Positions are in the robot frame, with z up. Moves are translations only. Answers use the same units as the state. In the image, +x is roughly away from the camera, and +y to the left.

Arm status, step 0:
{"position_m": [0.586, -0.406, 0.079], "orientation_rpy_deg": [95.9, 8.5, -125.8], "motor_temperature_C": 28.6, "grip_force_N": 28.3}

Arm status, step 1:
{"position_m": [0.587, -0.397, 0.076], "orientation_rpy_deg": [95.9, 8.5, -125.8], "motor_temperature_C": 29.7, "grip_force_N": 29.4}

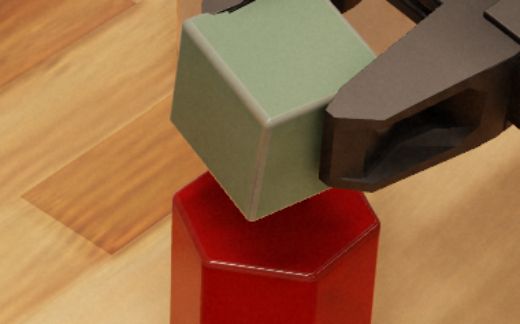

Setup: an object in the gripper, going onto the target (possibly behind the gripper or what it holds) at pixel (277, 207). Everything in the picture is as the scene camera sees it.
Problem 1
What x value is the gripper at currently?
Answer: 0.587

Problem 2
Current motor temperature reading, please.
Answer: 29.7 C

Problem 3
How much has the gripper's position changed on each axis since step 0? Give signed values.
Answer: [0.001, 0.009, -0.003]

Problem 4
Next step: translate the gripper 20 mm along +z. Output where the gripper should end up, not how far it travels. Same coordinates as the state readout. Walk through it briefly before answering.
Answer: Now at [0.587, -0.397, 0.076]
Move by [0.000, 0.000, 0.020]
x: 0.587 + 0.000 = 0.587
y: -0.397 + 0.000 = -0.397
z: 0.076 + 0.020 = 0.096
Answer: [0.587, -0.397, 0.096]

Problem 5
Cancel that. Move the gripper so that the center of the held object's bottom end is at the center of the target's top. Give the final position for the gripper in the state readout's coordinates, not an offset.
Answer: [0.590, -0.399, 0.058]
